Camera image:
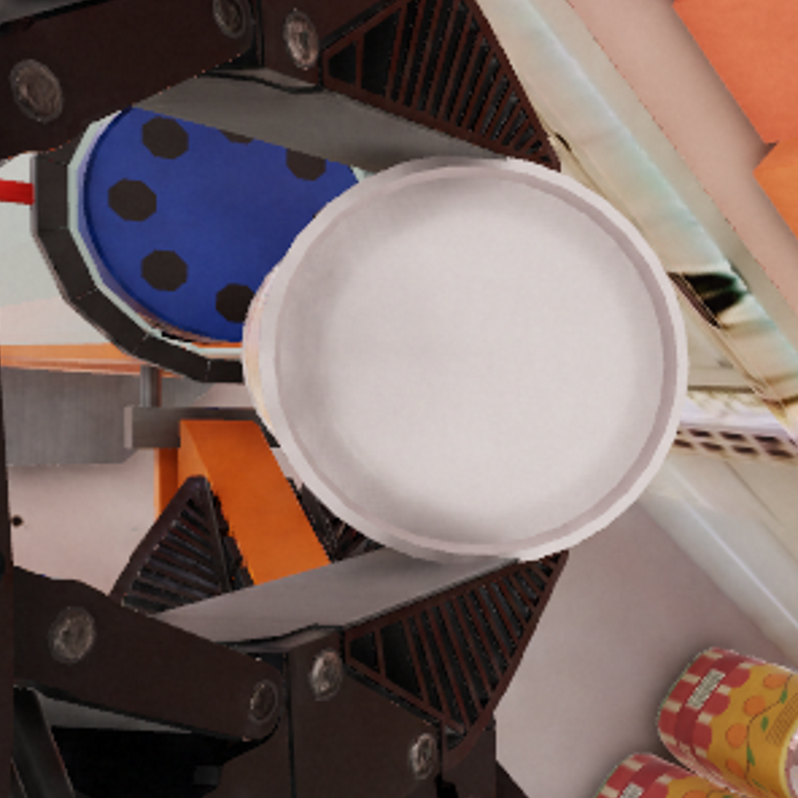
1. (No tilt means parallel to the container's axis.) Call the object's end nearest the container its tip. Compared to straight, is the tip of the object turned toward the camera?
No
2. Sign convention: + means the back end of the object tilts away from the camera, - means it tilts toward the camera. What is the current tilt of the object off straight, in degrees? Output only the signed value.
-14.0
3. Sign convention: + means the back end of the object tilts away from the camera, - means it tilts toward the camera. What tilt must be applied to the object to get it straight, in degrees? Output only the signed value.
+14.0
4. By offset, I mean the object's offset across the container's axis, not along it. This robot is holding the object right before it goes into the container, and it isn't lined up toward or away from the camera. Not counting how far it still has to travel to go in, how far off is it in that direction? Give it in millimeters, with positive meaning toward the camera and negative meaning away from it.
-16 mm
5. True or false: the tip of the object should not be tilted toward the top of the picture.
False
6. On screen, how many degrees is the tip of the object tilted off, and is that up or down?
2.0°, down
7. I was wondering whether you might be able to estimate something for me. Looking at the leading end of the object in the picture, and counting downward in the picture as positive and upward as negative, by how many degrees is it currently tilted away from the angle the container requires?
+2.0°
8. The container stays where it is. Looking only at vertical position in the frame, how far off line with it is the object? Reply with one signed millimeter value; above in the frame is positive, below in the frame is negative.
-35 mm
